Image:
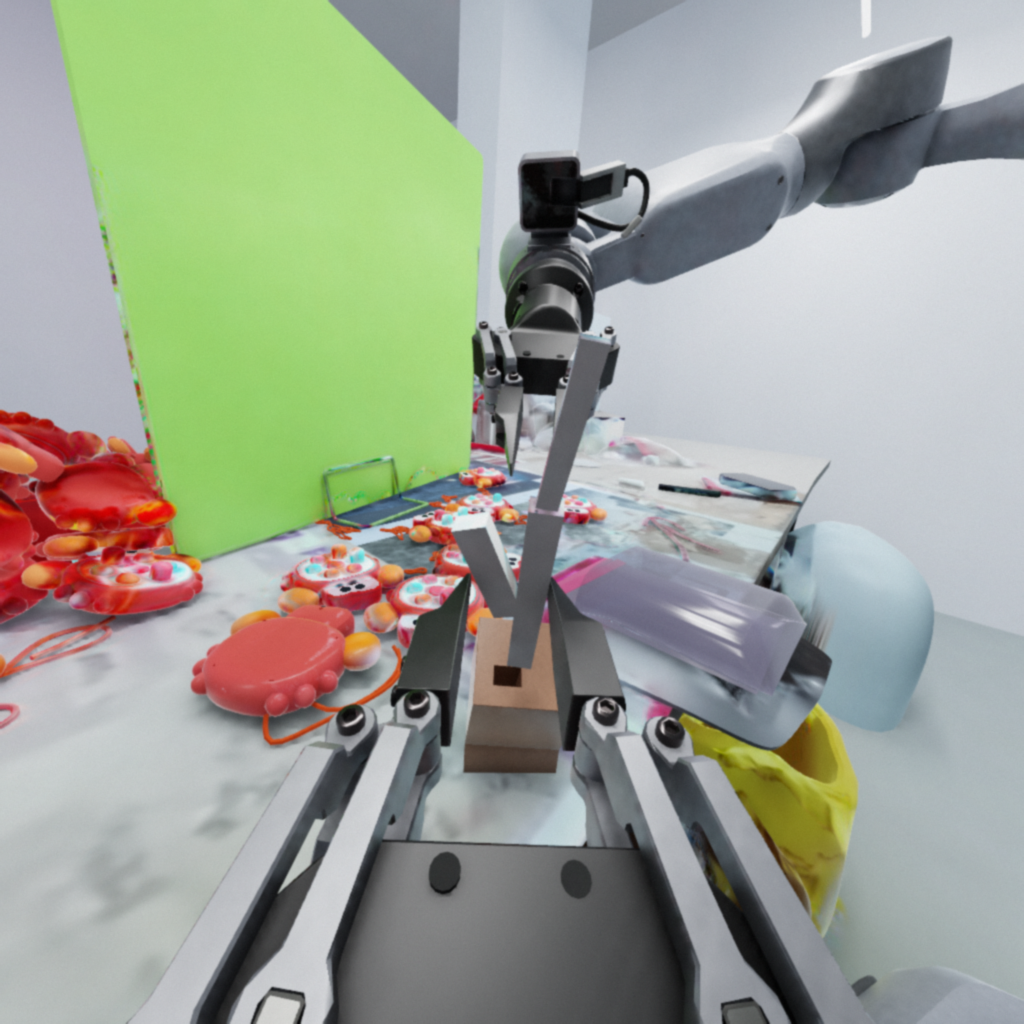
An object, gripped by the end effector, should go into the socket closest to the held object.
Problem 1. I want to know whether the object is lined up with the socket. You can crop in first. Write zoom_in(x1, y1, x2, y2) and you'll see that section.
zoom_in(440, 610, 560, 730)
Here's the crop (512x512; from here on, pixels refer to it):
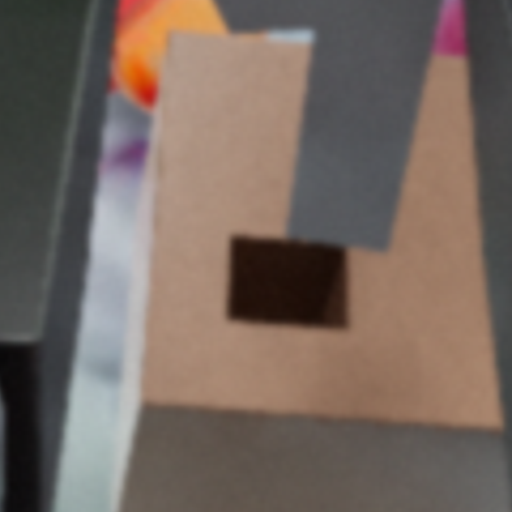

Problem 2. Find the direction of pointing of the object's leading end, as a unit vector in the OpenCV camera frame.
[-0.10, 0.75, 0.65]

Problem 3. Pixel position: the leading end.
(340, 211)

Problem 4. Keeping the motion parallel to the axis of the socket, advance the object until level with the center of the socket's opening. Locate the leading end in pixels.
(313, 291)

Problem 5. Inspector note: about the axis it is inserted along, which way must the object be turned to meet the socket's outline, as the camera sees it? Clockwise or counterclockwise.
counterclockwise

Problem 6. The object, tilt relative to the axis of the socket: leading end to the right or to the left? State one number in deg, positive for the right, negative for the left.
3.1

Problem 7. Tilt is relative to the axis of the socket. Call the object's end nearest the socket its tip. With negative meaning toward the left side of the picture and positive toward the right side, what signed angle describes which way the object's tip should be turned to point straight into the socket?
-3.1°

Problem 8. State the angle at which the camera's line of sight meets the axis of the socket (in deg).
27.3

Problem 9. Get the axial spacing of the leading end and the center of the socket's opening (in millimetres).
18

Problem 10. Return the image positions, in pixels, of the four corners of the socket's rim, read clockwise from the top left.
(230, 235), (347, 244), (348, 330), (226, 320)

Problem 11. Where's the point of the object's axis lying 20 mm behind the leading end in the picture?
(362, 108)

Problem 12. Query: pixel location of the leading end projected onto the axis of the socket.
(313, 201)

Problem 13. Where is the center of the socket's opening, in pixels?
(288, 281)

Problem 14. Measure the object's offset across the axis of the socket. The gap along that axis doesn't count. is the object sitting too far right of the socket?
yes

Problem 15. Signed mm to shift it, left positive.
3 mm
